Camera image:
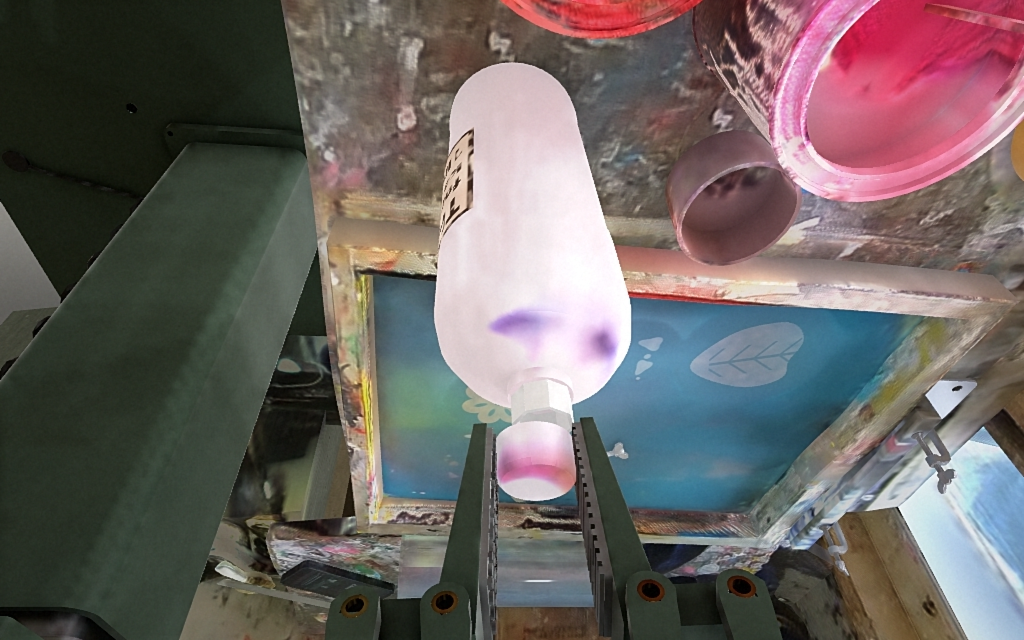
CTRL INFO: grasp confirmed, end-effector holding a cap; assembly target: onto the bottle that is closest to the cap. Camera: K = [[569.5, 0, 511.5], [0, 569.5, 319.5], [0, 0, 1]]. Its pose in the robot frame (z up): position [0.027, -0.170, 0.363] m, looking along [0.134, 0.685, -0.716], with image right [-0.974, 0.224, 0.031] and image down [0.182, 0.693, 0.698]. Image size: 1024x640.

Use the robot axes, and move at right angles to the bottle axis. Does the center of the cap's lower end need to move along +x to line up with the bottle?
no
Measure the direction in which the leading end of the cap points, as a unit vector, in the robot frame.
[0.00, 0.00, -1.00]
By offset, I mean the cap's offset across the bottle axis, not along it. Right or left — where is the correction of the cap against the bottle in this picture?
Right
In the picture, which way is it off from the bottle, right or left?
left
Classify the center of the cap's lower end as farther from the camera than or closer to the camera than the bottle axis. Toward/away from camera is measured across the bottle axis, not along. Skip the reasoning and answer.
farther
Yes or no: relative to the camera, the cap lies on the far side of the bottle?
Yes
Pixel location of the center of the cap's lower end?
(534, 443)
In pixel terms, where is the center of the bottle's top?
(543, 425)
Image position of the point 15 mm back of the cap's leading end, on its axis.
(536, 481)
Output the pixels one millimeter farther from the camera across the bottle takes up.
1.6
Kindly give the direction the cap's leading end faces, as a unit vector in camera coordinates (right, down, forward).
[-0.03, -0.69, 0.72]
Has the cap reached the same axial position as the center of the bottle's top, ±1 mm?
no
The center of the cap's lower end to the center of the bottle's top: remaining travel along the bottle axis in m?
0.0038 m
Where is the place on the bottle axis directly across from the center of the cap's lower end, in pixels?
(544, 434)
